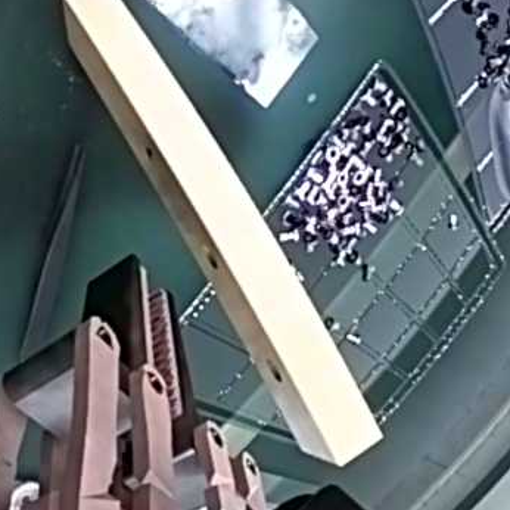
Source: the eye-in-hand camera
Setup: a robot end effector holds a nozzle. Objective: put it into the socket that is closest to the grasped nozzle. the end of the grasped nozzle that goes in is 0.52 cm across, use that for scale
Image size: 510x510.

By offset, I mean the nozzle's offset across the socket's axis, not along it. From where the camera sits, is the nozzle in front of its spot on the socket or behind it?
behind
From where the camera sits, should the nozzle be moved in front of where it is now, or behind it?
in front
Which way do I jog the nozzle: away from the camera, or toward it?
toward
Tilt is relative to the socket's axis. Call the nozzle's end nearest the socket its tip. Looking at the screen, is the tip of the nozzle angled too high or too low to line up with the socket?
Too low
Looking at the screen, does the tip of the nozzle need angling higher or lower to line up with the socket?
Higher
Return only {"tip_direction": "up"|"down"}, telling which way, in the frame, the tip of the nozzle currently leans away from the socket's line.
{"tip_direction": "down"}
